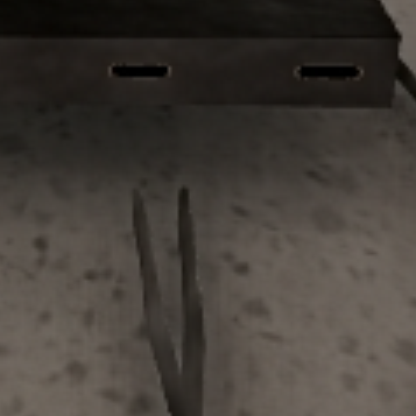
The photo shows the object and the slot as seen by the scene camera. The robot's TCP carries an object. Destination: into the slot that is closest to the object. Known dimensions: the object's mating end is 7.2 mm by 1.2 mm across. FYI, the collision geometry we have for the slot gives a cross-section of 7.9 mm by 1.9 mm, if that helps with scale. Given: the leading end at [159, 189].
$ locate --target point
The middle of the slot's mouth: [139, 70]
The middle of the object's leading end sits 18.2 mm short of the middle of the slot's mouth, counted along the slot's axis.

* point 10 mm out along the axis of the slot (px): [143, 109]
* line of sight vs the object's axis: 46.4°
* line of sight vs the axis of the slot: 30.1°
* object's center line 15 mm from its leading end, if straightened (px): [168, 270]
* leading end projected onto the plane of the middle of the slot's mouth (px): [150, 111]

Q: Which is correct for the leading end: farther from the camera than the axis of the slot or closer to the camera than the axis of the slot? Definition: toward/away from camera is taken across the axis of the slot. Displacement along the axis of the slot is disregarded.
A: farther

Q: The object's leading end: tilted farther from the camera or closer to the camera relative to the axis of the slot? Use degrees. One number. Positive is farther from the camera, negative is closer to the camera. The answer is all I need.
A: -10.0

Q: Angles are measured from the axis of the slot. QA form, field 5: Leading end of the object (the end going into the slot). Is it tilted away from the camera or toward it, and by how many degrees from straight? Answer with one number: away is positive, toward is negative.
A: -10.0°
